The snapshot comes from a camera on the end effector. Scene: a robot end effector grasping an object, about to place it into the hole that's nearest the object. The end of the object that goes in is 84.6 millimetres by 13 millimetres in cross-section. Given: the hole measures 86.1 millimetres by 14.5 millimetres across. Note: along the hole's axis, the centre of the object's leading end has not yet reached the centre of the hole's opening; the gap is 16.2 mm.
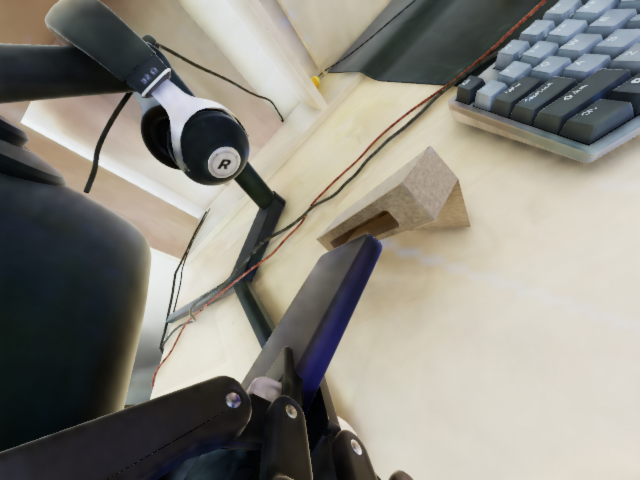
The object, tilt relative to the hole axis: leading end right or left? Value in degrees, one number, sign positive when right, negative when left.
-8
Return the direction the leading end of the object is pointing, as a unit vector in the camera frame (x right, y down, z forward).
[0.50, -0.77, 0.40]
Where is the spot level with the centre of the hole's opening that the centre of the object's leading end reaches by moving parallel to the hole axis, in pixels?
(357, 234)
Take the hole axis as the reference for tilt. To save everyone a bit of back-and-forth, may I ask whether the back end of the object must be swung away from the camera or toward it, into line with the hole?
Toward
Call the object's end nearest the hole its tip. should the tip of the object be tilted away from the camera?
yes
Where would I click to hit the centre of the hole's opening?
(356, 235)
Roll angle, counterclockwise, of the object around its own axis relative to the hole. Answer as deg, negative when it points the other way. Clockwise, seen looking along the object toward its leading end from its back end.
1
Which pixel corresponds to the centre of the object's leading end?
(346, 248)
